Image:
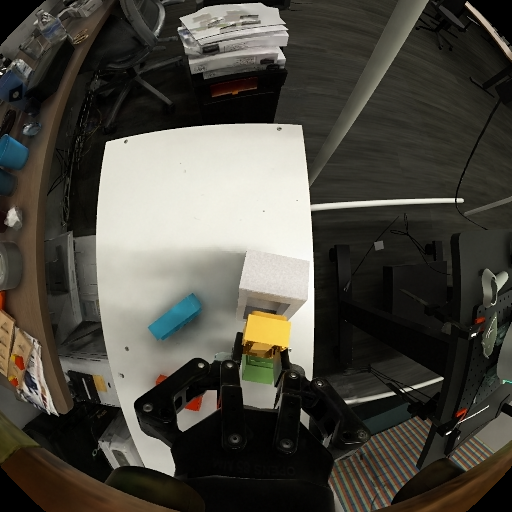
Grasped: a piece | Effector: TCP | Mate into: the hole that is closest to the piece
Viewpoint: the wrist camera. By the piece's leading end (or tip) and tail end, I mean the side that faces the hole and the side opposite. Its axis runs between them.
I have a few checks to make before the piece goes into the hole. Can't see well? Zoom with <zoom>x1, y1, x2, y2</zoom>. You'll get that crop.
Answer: <zoom>210, 270, 310, 370</zoom>
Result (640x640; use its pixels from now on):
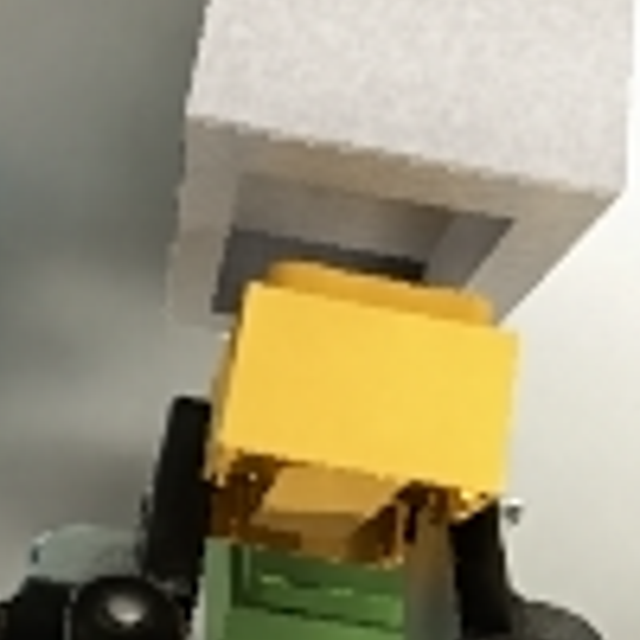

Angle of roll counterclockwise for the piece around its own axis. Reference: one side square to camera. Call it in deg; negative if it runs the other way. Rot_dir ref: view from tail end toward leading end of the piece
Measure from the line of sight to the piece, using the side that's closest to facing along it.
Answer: -7

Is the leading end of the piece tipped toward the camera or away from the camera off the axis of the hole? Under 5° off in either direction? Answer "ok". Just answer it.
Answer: ok

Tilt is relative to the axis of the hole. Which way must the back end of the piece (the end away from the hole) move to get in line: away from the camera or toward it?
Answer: Away from the camera

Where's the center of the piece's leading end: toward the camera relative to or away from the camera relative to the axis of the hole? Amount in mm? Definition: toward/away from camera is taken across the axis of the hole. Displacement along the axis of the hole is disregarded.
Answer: Can't tell exactly from this view: probably between 8.0 mm toward and 4.0 mm away. I'd look again from closer, or from another side.

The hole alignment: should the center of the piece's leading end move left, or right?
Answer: Left

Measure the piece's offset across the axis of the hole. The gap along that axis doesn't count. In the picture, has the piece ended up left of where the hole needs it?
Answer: No
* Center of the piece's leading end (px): (344, 346)
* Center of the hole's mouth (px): (342, 273)
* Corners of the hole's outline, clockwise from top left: (241, 170), (517, 219), (415, 347), (210, 311)
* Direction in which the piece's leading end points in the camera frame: [0.16, -0.81, 0.56]
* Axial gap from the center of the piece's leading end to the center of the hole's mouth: 9.6 mm
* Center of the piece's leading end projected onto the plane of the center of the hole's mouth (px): (354, 279)
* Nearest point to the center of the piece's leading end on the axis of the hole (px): (331, 341)
